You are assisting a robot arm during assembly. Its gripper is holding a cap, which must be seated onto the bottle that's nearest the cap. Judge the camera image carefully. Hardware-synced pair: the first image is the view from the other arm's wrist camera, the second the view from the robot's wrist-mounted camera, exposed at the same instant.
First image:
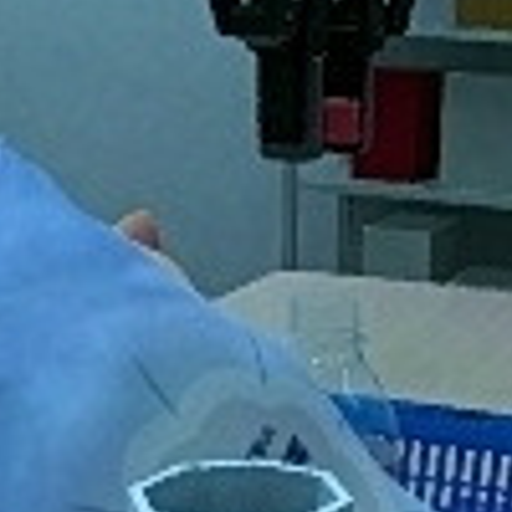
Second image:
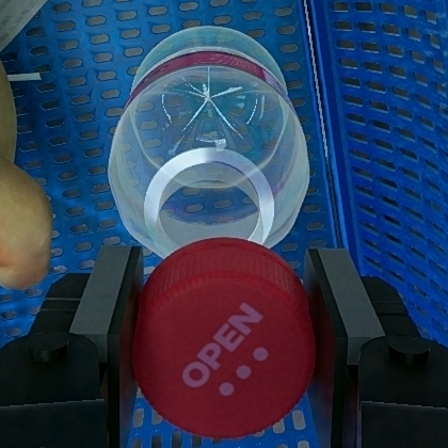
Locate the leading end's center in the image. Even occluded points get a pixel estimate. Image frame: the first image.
[318, 141]

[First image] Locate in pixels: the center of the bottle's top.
[324, 336]

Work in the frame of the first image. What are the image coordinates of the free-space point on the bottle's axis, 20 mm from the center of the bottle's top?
[325, 284]

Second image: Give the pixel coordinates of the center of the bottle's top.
[209, 211]

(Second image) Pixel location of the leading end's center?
[223, 318]

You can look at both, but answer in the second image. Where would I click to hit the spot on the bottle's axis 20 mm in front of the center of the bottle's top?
[209, 239]

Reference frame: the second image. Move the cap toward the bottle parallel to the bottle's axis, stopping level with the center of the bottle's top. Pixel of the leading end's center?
[219, 190]

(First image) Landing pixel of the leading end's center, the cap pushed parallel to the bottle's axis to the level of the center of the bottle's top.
[314, 333]

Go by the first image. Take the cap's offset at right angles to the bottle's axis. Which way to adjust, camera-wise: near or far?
Near.

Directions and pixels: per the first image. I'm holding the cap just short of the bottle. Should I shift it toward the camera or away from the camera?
I should shift it toward the camera.

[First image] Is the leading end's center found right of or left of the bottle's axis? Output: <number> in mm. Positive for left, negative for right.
4

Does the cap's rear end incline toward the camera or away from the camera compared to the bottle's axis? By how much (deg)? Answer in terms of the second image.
0 degrees
